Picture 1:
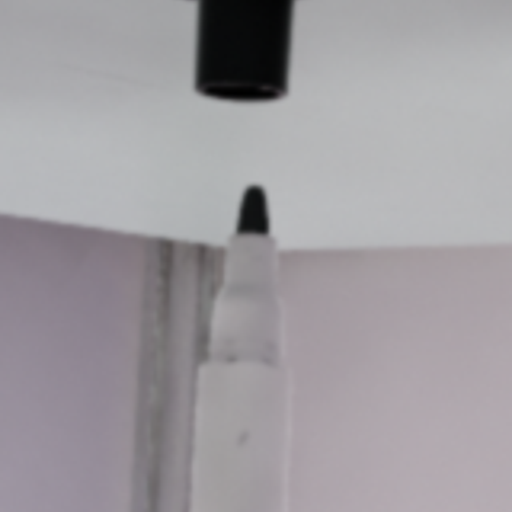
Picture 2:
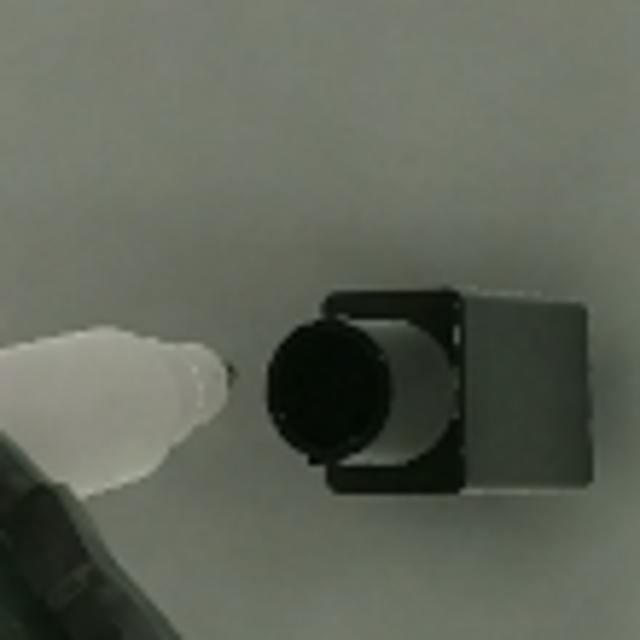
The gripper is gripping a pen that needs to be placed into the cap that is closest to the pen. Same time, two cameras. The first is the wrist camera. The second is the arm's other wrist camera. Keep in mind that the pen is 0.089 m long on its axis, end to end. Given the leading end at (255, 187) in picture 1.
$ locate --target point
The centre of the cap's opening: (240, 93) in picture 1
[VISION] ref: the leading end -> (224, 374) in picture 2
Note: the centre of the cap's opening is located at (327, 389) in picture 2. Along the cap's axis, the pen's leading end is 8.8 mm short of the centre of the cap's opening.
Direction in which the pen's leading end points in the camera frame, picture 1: [0.05, -0.99, 0.16]

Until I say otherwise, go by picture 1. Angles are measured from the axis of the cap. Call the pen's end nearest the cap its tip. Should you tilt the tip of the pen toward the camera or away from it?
toward

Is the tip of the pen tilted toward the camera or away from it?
away

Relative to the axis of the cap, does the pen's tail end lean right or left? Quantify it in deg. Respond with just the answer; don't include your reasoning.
0°
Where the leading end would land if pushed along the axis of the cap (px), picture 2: (285, 376)
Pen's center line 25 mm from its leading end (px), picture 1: (242, 438)
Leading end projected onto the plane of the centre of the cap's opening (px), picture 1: (259, 98)
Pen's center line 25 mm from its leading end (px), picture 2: (61, 418)
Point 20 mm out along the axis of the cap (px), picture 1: (230, 298)
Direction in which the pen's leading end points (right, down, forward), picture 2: [0.43, 0.01, 0.90]

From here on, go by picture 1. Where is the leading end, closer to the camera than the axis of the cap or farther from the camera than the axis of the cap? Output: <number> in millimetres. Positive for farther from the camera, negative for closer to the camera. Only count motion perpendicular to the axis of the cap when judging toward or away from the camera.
2
